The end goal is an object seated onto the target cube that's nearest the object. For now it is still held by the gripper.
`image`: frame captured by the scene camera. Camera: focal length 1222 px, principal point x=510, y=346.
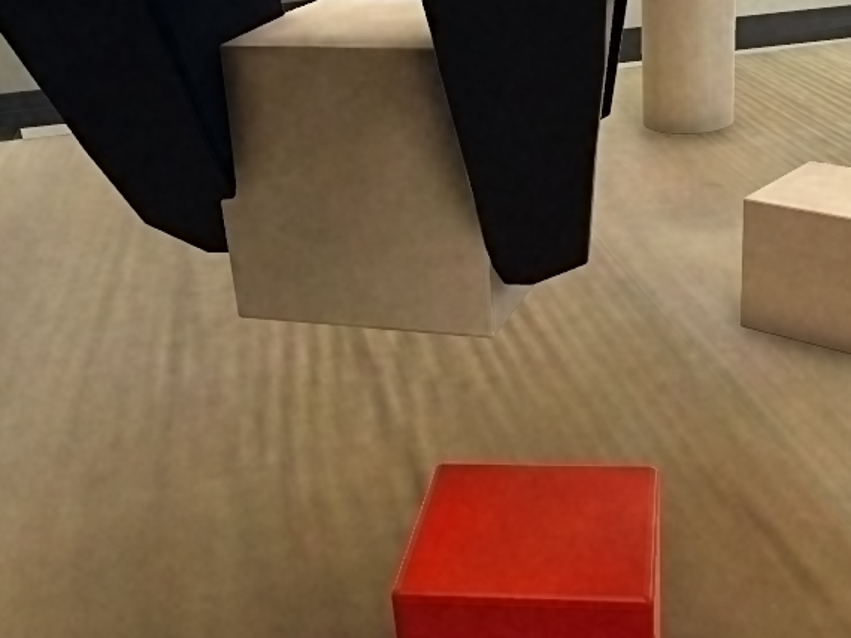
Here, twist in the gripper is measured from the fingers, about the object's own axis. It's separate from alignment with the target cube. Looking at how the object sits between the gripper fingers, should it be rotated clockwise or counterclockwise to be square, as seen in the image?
Counterclockwise
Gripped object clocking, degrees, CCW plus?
-6°
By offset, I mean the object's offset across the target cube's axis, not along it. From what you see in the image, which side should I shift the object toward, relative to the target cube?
The right
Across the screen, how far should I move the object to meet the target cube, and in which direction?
11.6 mm to the right
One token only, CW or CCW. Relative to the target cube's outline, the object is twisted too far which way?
CW
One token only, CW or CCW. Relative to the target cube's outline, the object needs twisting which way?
CCW
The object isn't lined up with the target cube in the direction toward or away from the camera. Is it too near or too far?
Too far
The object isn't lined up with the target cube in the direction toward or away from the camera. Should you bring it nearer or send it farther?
Nearer
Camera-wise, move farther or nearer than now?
Nearer
